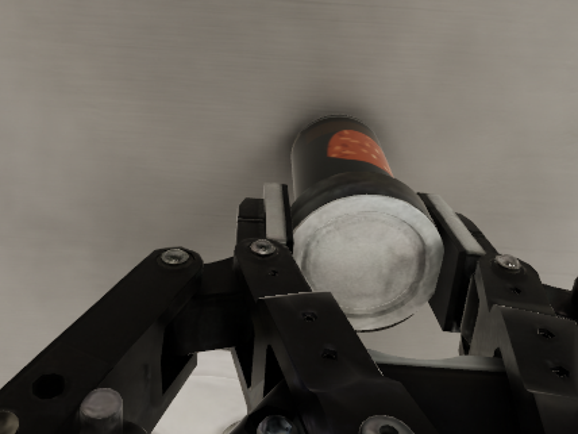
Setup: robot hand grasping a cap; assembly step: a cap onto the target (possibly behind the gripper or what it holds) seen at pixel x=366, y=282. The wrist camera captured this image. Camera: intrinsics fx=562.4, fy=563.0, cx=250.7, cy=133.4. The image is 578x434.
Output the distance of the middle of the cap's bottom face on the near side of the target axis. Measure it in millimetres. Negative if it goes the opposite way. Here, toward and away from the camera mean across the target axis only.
26.6

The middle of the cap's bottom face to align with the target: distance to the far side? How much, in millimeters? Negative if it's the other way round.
26.6

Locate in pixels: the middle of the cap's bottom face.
(355, 237)

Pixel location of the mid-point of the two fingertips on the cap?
(345, 215)

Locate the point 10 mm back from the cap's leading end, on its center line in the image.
(361, 260)

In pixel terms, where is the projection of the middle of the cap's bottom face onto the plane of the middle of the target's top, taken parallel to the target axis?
(349, 211)
